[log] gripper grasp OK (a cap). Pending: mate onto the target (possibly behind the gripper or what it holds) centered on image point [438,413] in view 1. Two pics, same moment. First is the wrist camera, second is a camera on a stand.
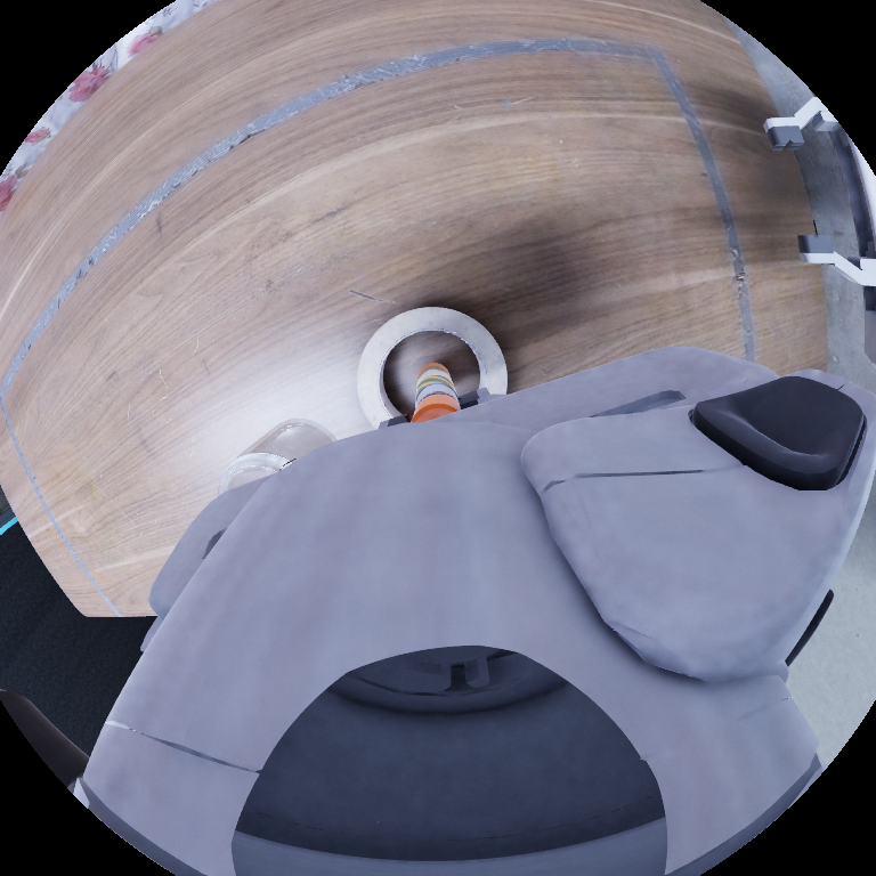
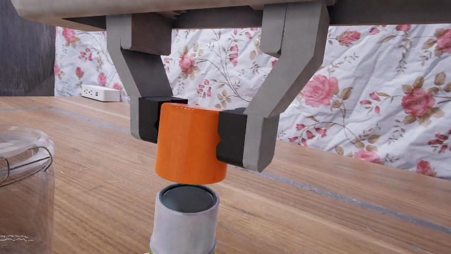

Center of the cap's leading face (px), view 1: [439, 419]
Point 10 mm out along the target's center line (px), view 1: [439, 418]
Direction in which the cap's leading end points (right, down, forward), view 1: [0.03, -0.30, 0.95]
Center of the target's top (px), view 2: [188, 196]
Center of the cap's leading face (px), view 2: [191, 171]
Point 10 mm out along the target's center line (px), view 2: [191, 172]
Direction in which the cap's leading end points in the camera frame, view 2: [-0.13, 0.98, 0.12]
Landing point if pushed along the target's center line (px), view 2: [188, 196]
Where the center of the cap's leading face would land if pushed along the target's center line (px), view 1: [438, 413]
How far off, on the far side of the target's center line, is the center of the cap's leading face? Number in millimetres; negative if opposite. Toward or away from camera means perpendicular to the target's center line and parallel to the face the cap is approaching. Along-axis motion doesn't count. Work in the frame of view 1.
0.1
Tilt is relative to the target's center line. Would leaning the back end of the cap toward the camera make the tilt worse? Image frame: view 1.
Yes
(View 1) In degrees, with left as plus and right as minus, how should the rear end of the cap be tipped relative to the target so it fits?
-3.1°
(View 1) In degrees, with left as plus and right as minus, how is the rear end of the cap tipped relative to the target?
+3.1°
